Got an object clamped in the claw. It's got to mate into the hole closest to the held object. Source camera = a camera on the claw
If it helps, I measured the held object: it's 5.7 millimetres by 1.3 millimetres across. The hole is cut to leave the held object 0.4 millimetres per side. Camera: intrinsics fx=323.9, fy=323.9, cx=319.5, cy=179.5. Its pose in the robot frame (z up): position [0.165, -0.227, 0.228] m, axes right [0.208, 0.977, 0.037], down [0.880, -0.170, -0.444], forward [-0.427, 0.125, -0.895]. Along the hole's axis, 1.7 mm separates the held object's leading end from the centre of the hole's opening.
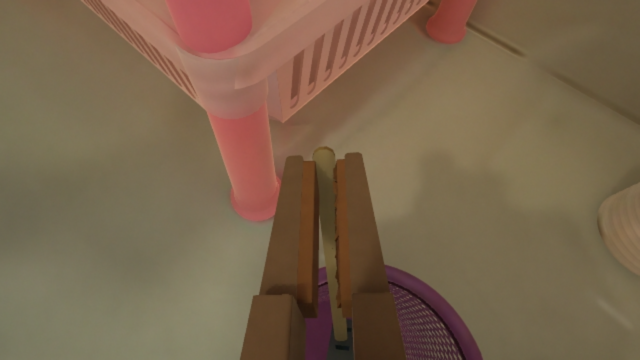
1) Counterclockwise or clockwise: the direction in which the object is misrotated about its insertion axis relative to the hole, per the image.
counterclockwise
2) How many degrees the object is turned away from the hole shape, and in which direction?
9° counterclockwise
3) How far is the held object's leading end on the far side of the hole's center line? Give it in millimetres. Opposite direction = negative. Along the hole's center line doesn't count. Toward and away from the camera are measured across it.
2.9
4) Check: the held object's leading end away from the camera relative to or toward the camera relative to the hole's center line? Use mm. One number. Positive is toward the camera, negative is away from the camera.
-2.9
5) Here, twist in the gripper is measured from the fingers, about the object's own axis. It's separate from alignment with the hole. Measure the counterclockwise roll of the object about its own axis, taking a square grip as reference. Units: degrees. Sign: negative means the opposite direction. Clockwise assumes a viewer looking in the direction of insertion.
1
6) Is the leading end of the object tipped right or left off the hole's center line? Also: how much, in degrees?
0°
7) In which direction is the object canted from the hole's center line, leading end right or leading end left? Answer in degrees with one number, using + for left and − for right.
0
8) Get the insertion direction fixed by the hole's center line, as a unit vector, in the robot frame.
[0.61, 0.00, -0.79]
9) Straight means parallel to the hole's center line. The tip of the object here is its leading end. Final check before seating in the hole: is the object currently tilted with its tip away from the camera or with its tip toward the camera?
It is tilted with its tip 14° away from the camera.
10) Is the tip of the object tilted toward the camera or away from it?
away
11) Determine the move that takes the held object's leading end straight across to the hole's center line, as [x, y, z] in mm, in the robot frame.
[2.3, -0.5, 1.8]
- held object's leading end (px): (341, 339)
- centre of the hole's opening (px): (342, 347)
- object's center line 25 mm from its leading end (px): (338, 312)
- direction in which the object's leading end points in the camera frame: [0.08, 0.76, 0.65]
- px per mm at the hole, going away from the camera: 2.0
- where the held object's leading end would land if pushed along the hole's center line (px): (341, 342)
